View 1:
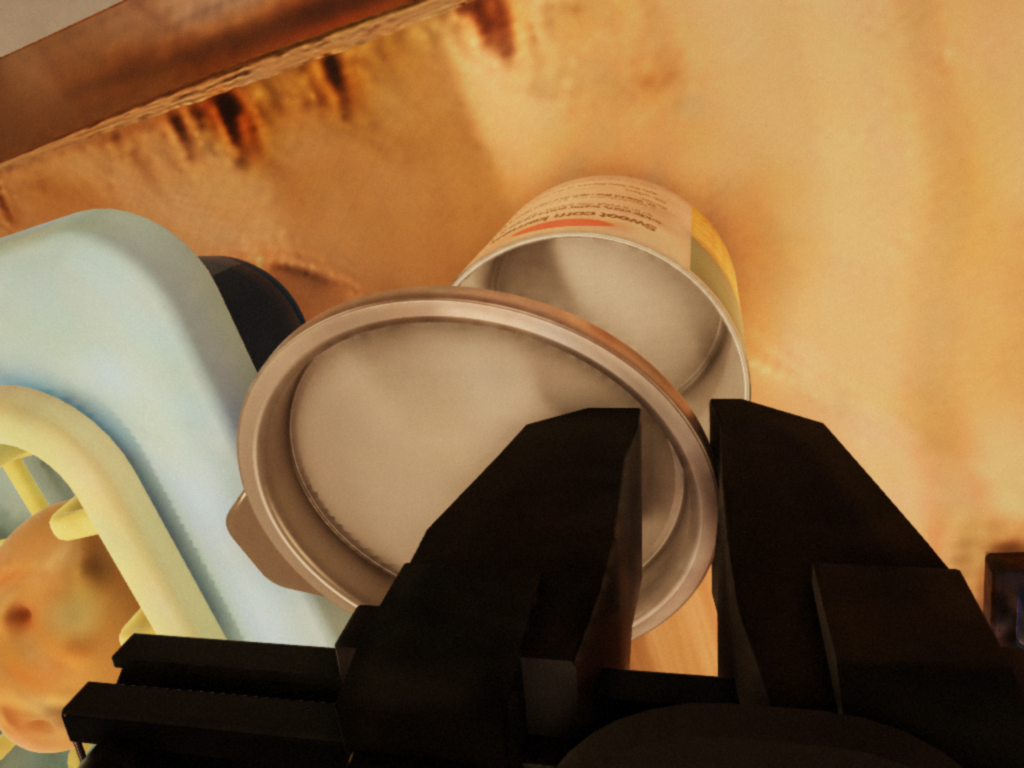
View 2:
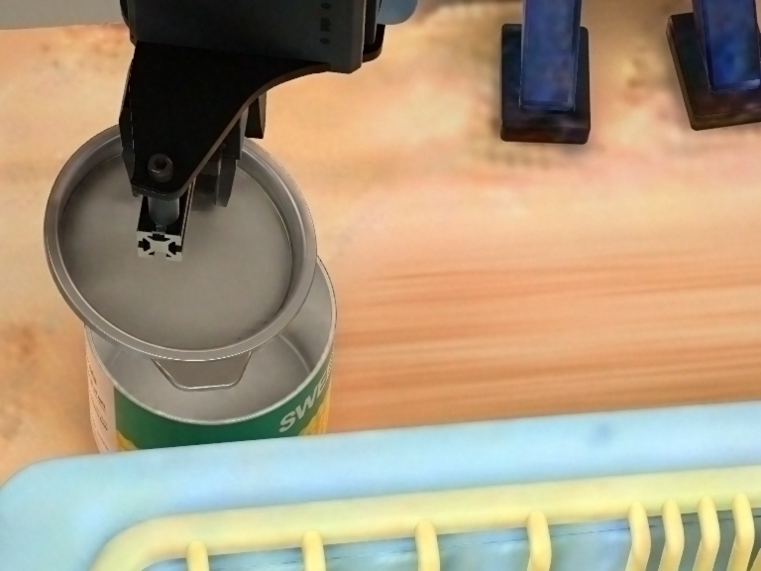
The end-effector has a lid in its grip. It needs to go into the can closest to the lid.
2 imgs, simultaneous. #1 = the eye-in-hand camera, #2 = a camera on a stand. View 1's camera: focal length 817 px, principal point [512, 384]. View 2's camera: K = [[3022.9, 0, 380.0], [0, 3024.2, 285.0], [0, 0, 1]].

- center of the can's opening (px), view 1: [577, 395]
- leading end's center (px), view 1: [483, 465]
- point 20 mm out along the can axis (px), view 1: [560, 448]
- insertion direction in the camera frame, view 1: [0.20, -0.40, 0.89]
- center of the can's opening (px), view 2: [210, 310]
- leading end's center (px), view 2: [174, 253]
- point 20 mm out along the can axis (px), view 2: [210, 269]
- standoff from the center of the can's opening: 38.7 mm
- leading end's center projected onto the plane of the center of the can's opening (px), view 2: [175, 333]
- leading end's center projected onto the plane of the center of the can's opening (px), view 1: [534, 358]
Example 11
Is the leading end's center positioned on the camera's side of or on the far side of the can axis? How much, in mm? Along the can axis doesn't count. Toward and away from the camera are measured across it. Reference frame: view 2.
6.2 mm to the camera's side
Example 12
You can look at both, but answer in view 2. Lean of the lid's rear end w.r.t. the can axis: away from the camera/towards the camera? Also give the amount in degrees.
1° towards
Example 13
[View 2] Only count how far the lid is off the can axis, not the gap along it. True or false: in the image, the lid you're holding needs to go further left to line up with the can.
False
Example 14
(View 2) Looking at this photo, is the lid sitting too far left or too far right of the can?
It's sitting too far left.
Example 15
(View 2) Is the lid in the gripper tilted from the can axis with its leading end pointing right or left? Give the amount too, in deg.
11° left
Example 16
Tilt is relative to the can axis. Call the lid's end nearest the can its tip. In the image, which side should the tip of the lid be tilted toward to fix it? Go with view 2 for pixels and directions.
Right
